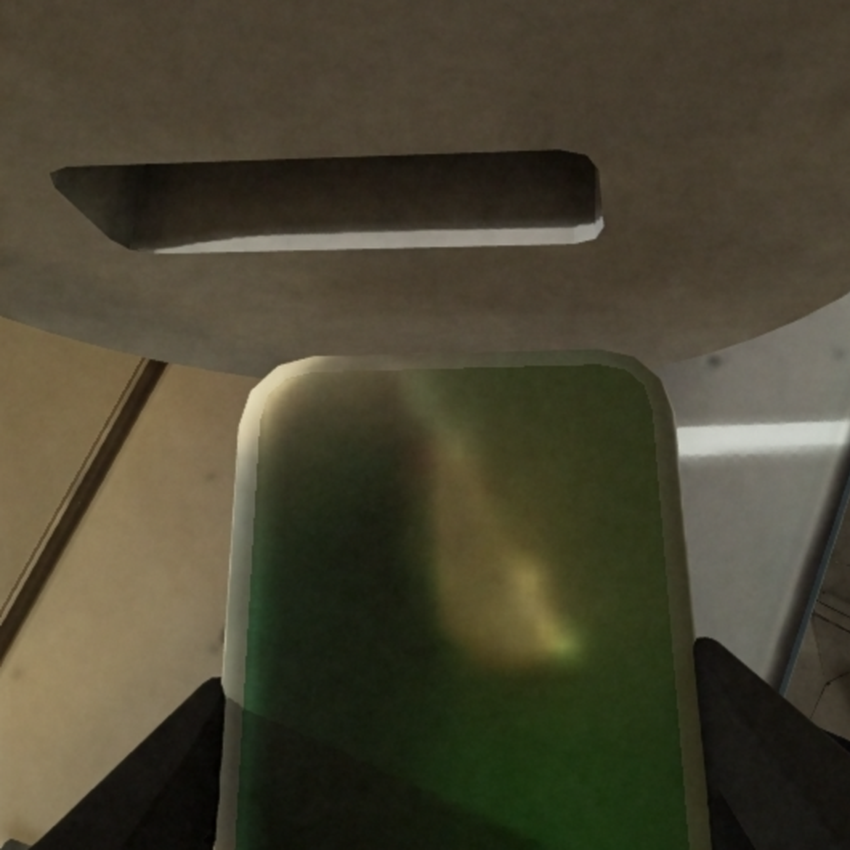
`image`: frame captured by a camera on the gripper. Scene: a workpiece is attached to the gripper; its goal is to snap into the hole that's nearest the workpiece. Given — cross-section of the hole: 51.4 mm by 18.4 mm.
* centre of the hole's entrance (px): (334, 207)
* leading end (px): (458, 366)
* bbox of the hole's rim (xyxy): [33, 148, 605, 254]
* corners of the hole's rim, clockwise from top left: (33, 167), (597, 148), (605, 243), (126, 254)
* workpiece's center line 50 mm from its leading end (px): (465, 839)
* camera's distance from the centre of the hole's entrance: 10.4 cm
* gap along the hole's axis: 7 mm
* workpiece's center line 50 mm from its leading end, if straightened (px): (433, 839)
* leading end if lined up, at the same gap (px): (327, 273)
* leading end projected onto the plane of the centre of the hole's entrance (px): (461, 310)
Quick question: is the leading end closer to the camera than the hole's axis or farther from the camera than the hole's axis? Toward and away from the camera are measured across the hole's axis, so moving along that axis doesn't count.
farther
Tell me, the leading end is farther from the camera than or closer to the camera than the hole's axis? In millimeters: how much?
farther, 24 mm
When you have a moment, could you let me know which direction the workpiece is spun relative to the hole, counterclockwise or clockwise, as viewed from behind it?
Clockwise
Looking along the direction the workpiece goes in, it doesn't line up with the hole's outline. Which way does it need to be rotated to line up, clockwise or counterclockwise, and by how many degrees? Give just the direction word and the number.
counterclockwise 7
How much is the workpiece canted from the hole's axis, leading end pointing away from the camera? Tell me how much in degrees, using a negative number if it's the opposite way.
1
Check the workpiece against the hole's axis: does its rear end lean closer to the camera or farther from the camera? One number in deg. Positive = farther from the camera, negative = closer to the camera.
-1
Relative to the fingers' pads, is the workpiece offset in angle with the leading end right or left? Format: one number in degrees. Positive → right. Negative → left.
0
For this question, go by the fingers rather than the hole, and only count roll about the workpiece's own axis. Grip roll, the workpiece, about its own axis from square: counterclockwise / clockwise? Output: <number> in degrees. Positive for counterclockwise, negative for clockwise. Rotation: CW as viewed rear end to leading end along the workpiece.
1
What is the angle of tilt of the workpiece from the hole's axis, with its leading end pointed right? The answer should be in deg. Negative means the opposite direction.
-4
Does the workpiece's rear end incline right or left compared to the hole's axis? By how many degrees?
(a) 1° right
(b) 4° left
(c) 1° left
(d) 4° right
d
